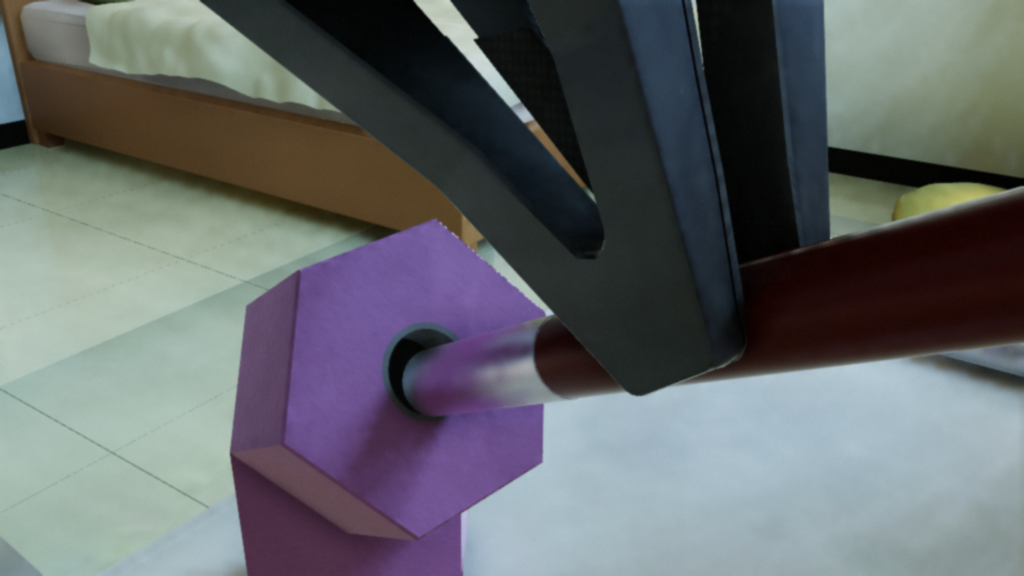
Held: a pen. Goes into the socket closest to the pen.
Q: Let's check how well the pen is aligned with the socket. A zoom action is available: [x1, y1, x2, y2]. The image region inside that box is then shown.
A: [380, 250, 600, 470]
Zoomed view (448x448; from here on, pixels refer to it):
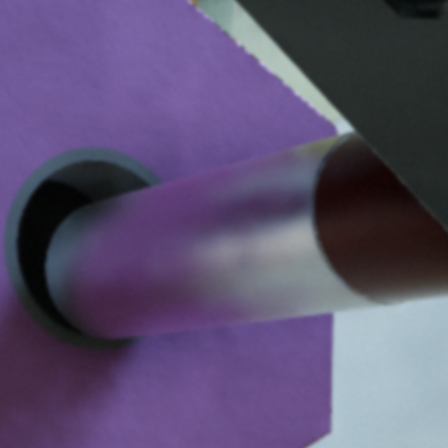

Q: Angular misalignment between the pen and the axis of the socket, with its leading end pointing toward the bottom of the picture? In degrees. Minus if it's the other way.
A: -1.0

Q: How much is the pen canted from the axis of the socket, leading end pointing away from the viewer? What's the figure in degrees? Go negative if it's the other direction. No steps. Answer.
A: +0.4

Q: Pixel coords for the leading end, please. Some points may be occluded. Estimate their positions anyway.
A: (105, 270)

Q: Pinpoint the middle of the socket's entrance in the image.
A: (98, 247)

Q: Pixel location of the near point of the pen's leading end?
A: (44, 286)

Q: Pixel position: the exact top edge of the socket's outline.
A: (77, 161)

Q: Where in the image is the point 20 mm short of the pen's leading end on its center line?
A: (223, 247)

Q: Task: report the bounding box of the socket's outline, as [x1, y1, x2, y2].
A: [17, 160, 175, 336]

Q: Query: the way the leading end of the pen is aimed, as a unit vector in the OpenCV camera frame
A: [-0.52, 0.18, 0.84]

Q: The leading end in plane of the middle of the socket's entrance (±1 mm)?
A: Yes

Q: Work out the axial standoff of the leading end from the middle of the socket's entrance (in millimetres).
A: 0.2 mm

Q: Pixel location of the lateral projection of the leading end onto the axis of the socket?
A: (100, 247)

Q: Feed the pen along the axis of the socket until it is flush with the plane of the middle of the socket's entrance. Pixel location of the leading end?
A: (104, 270)
